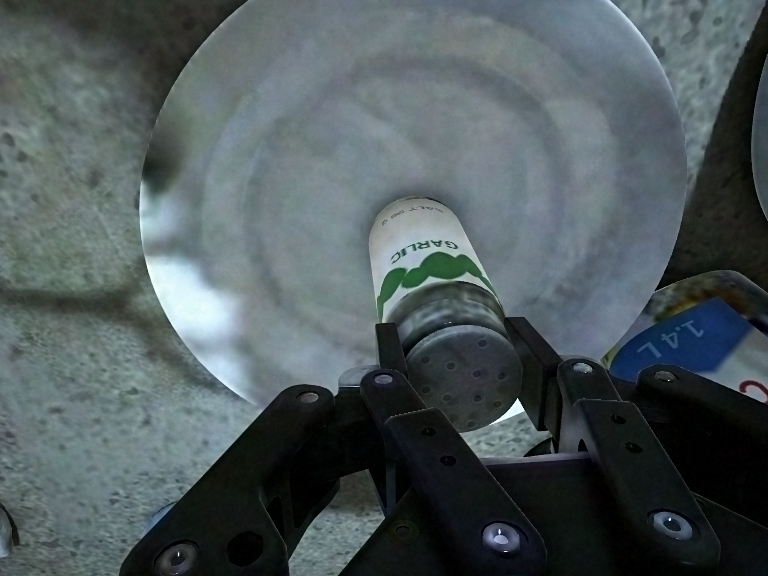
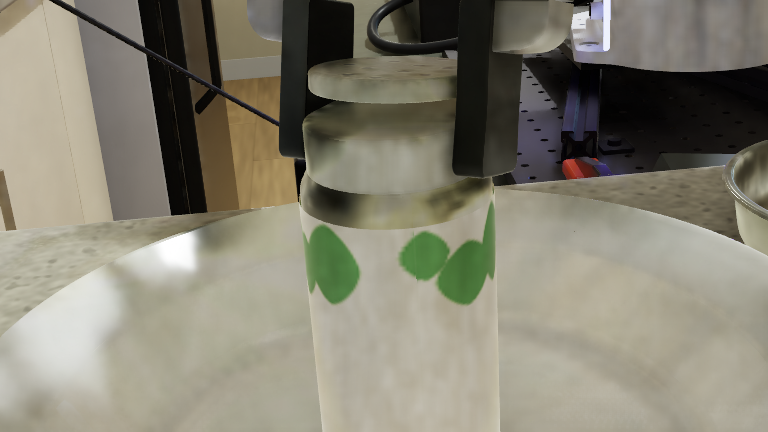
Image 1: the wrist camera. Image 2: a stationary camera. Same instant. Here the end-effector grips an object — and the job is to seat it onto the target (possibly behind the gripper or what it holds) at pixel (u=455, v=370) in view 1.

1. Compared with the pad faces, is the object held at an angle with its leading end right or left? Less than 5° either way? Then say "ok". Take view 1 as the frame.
ok

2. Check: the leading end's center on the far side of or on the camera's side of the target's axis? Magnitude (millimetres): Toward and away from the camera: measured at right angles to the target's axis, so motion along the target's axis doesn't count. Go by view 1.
2 mm to the camera's side

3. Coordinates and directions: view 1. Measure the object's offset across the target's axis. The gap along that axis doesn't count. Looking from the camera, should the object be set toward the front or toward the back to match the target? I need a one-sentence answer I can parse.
It should be set toward the back.

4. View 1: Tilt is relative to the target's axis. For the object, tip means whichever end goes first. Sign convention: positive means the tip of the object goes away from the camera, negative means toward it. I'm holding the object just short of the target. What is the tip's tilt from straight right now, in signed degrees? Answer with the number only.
6.1

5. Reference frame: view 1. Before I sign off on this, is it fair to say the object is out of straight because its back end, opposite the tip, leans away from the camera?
No

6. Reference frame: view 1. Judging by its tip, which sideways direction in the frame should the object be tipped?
Right

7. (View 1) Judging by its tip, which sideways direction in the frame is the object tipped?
Left

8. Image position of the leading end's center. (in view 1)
[458, 376]

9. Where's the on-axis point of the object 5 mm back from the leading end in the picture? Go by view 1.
[462, 386]

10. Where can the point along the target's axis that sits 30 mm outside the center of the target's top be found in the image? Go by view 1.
[477, 443]

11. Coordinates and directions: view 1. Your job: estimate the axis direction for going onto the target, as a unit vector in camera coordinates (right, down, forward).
[-0.09, -0.54, 0.84]

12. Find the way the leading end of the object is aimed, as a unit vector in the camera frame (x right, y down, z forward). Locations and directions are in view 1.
[-0.08, -0.44, 0.89]

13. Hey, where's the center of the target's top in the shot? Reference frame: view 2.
[391, 113]

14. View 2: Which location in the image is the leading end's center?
[394, 88]

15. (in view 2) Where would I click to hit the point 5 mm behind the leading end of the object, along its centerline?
[393, 66]

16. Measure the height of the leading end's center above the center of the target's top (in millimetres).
5

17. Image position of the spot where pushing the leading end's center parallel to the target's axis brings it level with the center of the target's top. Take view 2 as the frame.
[395, 110]

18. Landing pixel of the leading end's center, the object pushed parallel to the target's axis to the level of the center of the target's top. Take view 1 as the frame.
[455, 365]
